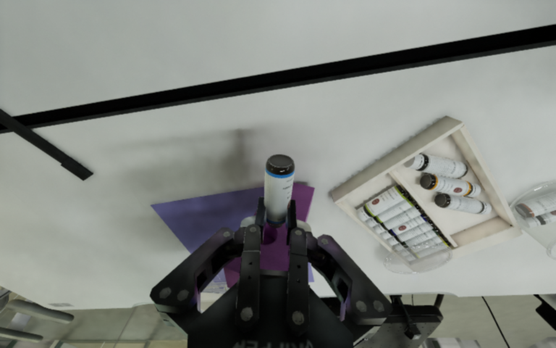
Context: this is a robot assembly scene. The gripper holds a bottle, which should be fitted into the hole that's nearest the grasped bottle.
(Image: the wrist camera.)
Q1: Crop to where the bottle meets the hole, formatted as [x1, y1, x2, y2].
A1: [220, 120, 370, 270]
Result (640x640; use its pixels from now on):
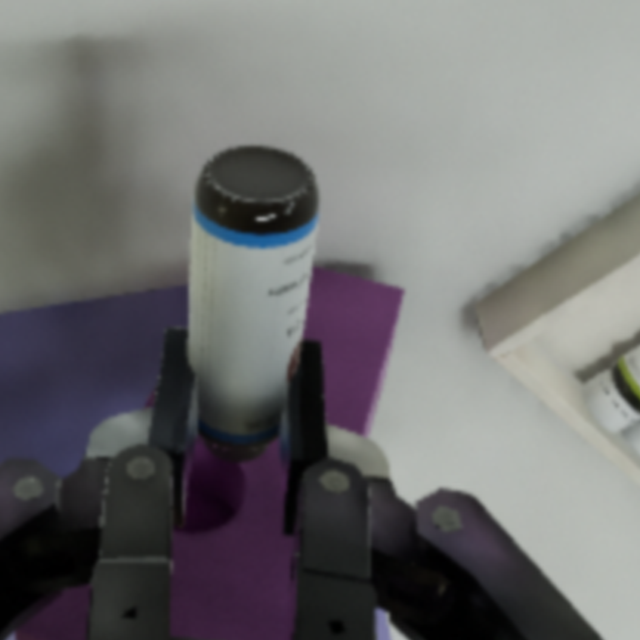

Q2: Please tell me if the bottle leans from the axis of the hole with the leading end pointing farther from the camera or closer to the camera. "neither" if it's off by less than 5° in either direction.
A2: neither

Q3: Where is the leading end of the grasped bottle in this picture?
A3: (236, 434)

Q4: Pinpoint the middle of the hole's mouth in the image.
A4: (193, 485)

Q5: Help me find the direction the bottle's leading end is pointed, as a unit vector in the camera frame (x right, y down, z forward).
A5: [-0.07, 0.81, 0.58]

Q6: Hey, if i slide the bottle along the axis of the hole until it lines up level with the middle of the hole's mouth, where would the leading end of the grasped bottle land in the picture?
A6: (230, 519)

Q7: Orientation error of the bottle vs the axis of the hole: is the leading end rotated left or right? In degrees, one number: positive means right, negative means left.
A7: -0.6

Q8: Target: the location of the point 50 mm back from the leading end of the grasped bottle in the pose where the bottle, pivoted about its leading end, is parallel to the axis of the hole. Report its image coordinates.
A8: (248, 265)

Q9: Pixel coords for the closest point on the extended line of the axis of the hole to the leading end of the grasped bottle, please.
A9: (195, 400)

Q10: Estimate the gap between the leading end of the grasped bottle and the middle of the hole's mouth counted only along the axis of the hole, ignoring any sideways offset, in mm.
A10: 33 mm

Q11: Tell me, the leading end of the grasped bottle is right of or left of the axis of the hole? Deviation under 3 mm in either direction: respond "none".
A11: Right

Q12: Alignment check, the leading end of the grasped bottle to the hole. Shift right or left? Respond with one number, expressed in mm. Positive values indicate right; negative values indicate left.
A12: -10

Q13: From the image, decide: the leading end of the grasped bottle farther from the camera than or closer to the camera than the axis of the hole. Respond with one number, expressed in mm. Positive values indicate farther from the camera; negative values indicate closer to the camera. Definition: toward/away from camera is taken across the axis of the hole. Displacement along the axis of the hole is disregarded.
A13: -10

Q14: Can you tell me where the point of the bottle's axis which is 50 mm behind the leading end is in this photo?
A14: (251, 265)
